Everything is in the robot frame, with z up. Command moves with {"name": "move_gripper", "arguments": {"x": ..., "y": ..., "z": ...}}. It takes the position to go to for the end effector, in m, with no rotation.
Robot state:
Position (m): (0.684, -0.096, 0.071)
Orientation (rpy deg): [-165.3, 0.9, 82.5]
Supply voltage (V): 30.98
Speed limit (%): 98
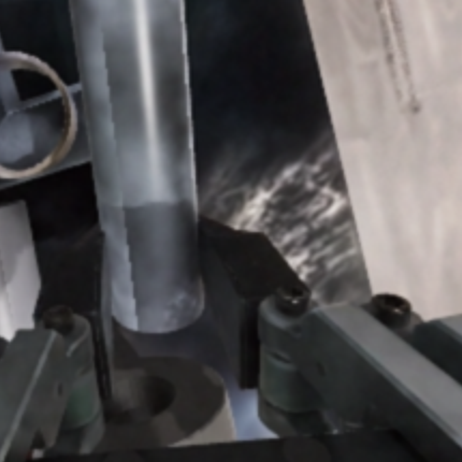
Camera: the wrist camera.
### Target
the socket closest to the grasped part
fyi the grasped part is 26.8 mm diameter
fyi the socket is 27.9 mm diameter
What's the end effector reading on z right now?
0.071
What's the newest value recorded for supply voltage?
30.98 V
